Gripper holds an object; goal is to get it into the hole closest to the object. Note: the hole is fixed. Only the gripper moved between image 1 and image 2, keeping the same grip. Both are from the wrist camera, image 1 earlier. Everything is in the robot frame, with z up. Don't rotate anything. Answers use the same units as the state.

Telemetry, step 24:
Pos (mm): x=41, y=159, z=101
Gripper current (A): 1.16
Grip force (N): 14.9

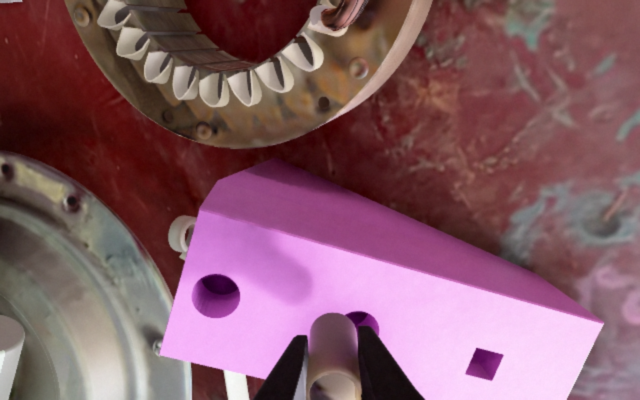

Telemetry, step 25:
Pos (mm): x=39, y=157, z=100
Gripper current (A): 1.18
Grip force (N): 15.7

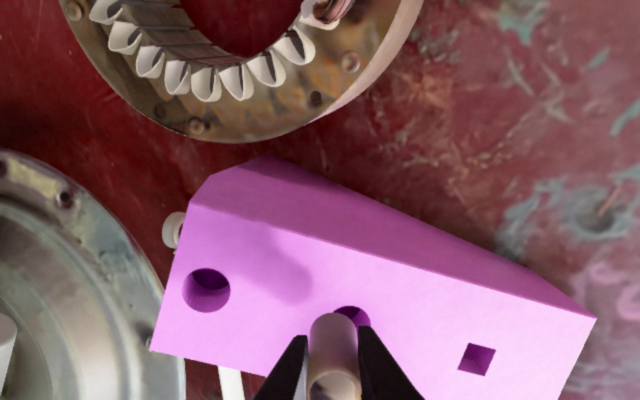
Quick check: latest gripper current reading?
1.18 A
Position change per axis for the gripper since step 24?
x=-2, y=-2, z=-1
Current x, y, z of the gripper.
x=39, y=157, z=100
